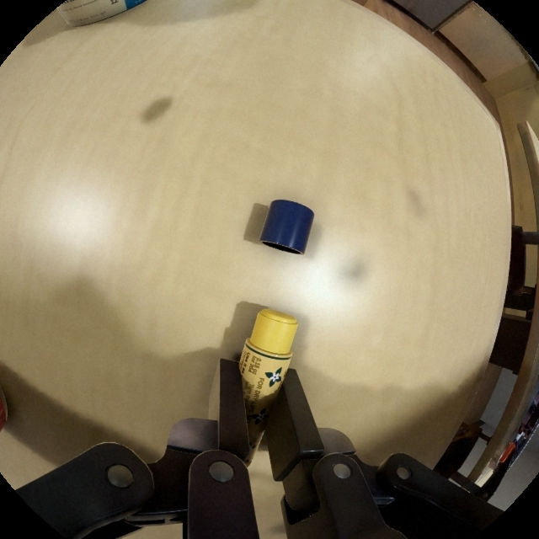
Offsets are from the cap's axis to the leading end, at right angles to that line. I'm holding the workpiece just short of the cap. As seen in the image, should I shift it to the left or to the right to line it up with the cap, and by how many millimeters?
To the left, 6 mm
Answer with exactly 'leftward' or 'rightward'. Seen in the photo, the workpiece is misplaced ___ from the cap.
rightward
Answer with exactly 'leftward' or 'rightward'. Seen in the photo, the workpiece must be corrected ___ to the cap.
leftward
